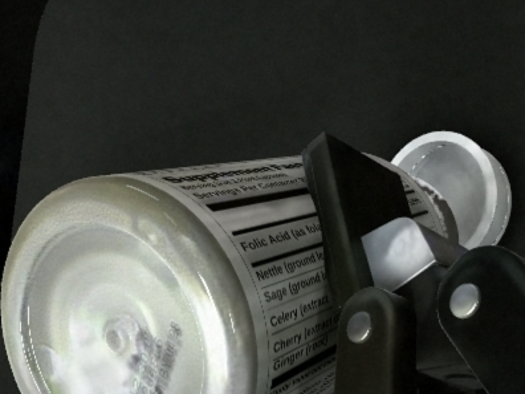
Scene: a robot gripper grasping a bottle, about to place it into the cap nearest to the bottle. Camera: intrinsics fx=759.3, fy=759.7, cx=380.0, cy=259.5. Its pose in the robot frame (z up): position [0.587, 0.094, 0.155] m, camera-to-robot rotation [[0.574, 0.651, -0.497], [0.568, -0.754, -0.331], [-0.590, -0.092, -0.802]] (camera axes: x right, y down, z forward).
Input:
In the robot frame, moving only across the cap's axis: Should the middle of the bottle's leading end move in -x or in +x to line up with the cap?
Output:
-x

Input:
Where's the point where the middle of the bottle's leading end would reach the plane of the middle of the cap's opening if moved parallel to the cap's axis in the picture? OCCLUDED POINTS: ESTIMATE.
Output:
(437, 246)

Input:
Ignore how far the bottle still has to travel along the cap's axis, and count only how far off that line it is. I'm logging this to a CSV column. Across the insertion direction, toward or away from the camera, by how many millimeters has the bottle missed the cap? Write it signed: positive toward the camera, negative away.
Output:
5.5

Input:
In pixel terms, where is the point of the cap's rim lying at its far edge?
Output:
(386, 189)

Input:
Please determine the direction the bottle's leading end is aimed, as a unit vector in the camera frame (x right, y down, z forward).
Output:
[0.44, -0.17, 0.88]

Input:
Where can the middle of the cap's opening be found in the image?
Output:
(433, 199)

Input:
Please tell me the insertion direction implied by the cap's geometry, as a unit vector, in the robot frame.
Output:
[0.00, 0.00, -1.00]

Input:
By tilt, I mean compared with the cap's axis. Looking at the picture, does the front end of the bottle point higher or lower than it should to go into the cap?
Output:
higher

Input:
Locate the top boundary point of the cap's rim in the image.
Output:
(448, 140)

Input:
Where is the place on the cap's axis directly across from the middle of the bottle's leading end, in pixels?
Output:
(393, 188)

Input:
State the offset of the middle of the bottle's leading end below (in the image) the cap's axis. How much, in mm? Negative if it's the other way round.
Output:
13.1

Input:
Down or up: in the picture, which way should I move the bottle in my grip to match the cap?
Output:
up

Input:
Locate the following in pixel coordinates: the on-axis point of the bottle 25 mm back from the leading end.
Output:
(354, 254)

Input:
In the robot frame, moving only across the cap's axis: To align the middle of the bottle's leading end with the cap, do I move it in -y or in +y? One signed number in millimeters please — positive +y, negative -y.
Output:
9.1

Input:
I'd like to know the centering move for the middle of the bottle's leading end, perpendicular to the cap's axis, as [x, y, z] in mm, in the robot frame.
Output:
[-10.9, 9.1, 0.0]

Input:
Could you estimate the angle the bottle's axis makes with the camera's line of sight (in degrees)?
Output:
27

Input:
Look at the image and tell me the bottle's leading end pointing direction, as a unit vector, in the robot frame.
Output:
[-0.30, 0.09, -0.95]

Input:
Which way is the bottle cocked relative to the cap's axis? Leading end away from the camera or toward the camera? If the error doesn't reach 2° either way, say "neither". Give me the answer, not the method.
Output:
away

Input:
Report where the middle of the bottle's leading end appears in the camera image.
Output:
(397, 238)

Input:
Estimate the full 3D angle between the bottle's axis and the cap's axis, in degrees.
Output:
18
